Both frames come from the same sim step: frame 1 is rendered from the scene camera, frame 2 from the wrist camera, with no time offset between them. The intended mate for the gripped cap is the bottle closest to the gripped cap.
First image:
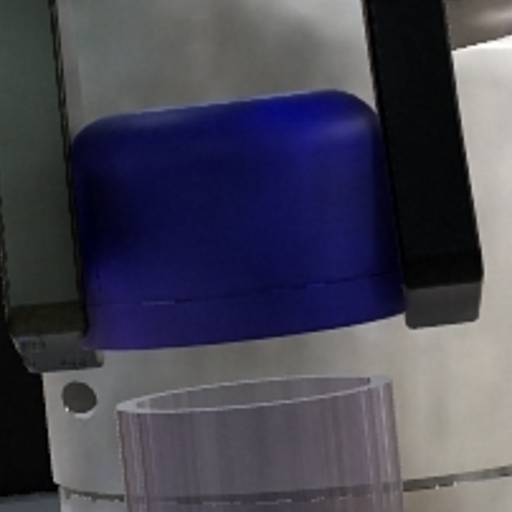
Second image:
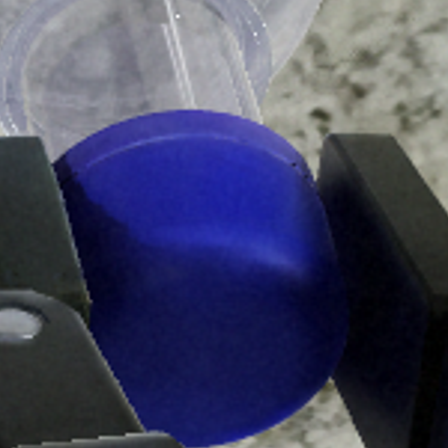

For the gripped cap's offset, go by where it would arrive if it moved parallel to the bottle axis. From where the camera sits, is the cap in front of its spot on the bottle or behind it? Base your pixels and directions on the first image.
behind

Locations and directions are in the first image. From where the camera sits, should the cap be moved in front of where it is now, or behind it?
in front
